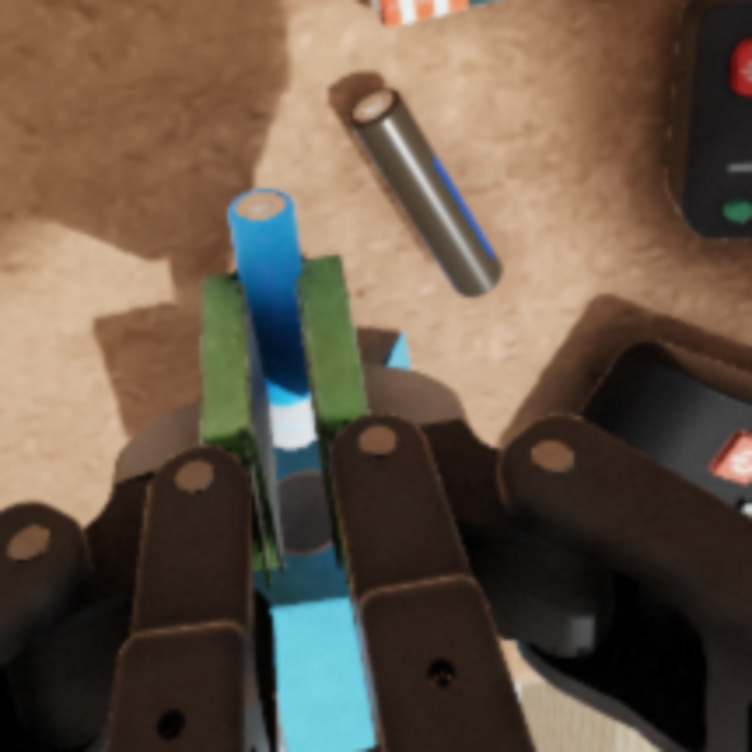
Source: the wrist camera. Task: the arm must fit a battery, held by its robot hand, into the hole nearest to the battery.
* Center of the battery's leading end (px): (293, 426)
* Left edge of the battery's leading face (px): (263, 433)
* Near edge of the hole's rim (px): (314, 549)
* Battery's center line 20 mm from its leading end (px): (278, 328)
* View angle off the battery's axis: 46°
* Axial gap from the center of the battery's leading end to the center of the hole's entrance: 9 mm
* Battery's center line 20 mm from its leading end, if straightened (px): (271, 332)
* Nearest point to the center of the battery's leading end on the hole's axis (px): (295, 469)
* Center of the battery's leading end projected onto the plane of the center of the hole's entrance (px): (303, 466)
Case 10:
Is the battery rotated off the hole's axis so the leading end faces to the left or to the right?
Left
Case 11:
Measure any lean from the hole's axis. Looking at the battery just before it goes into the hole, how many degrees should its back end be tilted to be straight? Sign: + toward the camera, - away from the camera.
+2°
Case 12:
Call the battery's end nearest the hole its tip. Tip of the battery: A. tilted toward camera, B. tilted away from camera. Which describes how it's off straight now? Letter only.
A
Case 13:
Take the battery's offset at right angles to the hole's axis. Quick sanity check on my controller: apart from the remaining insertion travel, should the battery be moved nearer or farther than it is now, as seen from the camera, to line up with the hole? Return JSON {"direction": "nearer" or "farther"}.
{"direction": "nearer"}
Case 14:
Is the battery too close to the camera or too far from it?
Too far
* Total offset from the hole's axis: 9 mm
